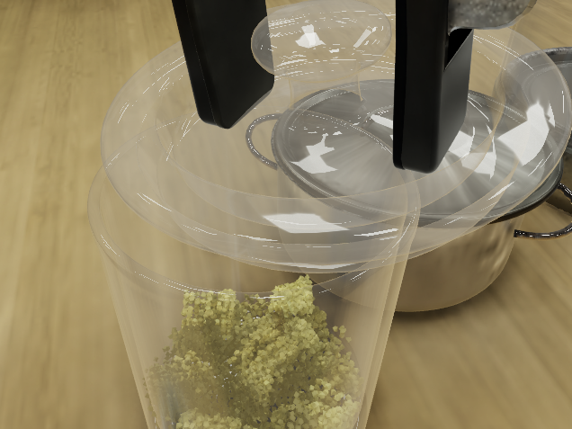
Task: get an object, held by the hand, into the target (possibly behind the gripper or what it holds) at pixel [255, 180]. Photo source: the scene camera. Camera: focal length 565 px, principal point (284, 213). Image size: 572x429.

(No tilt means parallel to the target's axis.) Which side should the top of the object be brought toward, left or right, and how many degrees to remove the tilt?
Right, 7.8°

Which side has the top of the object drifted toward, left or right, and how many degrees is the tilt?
Left, 7.8°
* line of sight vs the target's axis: 55.0°

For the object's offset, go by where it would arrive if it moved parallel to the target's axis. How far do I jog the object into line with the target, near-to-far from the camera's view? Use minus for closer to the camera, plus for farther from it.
+17.0 mm

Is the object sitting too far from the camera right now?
No
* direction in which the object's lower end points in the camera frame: [0.12, 0.74, 0.66]
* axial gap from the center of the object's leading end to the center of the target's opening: 20.8 mm

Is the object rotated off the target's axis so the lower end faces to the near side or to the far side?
far side

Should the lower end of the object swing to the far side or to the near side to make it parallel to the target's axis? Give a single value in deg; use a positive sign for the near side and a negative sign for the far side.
3.4
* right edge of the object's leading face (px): (506, 135)
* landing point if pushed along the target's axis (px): (323, 222)
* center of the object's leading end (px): (329, 149)
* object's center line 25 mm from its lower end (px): (320, 41)
